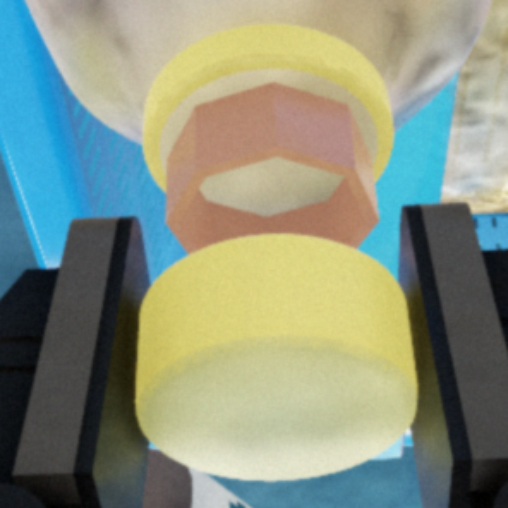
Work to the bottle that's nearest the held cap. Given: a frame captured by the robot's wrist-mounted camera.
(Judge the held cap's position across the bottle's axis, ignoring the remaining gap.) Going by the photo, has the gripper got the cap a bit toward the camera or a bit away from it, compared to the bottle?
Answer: A bit away from the camera, 4 mm.
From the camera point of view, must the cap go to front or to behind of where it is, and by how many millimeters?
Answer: To front, 4 mm
